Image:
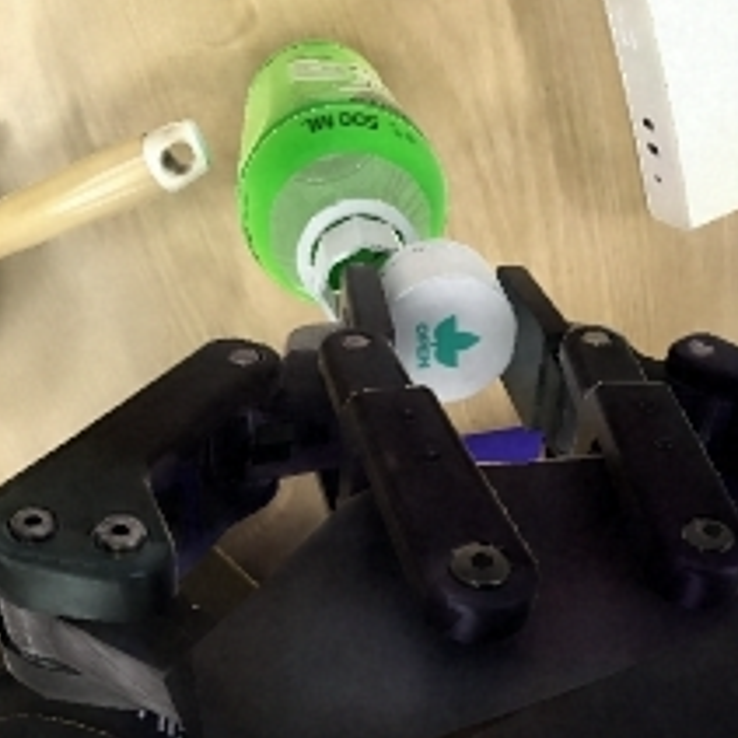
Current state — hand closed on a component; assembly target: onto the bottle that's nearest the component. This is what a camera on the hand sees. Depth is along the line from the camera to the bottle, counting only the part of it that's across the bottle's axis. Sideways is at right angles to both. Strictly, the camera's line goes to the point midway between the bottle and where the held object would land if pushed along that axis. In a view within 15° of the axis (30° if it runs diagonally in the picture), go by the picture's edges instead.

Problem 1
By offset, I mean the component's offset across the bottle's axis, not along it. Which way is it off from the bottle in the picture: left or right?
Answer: Right
